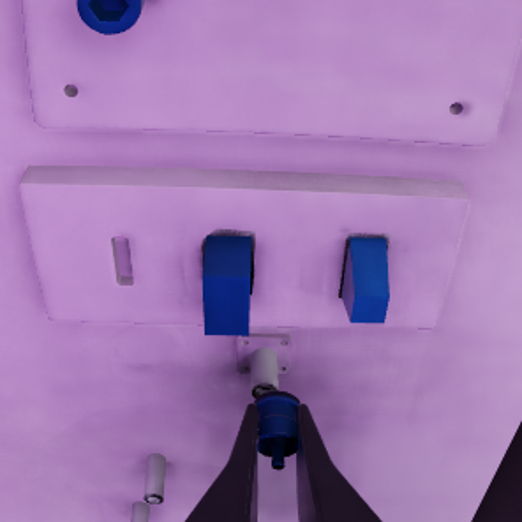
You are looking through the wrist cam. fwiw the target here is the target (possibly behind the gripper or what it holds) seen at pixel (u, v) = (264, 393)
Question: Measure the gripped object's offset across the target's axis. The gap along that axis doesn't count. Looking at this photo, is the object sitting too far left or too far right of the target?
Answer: It's sitting too far right.
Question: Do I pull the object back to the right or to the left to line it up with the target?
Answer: left
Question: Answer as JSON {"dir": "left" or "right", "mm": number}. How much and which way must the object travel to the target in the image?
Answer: {"dir": "left", "mm": 3.5}
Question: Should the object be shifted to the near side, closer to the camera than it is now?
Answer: No
